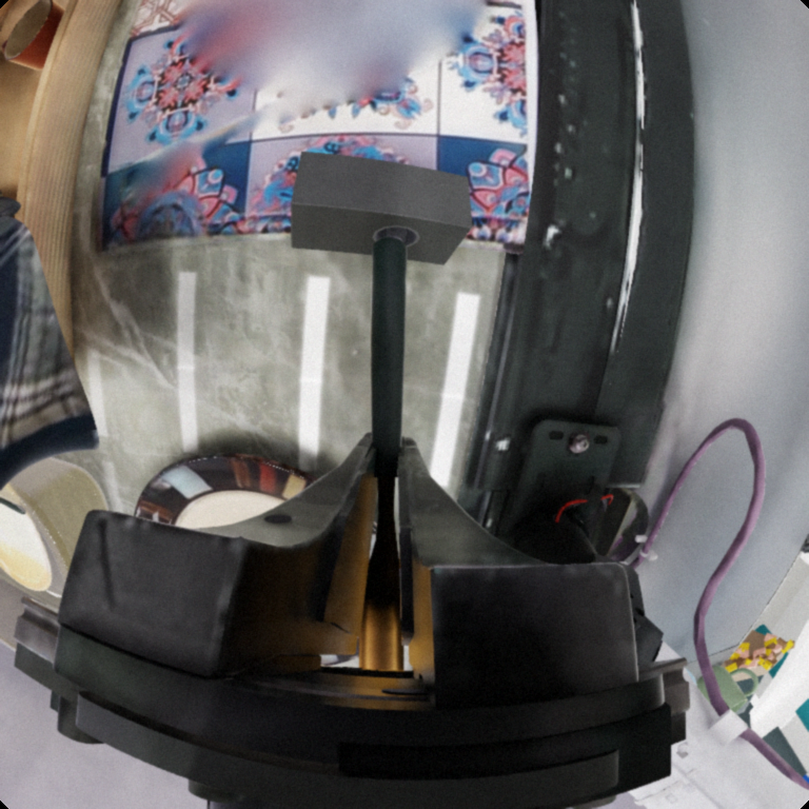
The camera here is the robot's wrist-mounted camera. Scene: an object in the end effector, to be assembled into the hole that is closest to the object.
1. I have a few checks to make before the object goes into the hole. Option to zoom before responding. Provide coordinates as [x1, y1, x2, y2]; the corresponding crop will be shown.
[310, 160, 490, 340]
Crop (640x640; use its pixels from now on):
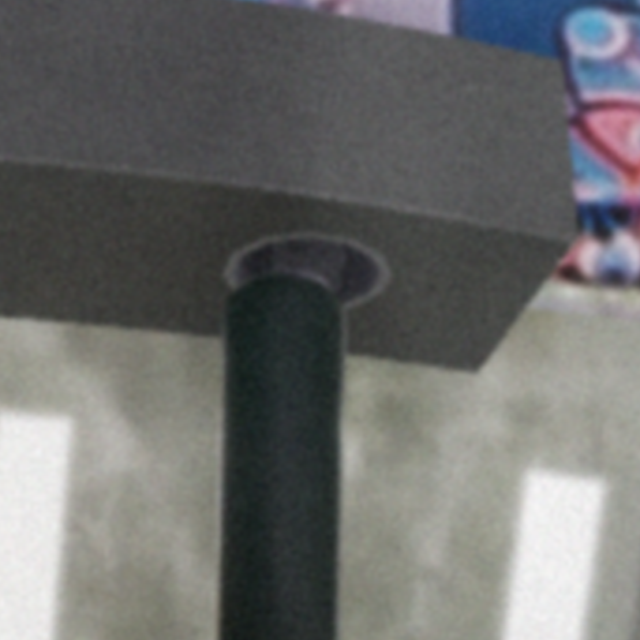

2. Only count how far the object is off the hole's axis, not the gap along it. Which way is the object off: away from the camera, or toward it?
toward

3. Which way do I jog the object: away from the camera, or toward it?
away

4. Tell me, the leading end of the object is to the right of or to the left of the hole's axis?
Left

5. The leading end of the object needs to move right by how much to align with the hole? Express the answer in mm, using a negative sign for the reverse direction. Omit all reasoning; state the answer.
3

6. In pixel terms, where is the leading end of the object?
(284,284)

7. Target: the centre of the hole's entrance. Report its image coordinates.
(307,274)

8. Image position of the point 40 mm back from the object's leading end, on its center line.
(276,620)

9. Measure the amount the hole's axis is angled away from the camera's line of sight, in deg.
56 degrees

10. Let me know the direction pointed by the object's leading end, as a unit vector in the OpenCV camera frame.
[0.01, -0.99, 0.16]

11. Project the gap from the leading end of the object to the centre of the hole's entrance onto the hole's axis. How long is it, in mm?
8 mm

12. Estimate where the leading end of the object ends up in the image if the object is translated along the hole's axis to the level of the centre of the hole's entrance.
(286,223)

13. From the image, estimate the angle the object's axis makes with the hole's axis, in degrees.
0 degrees
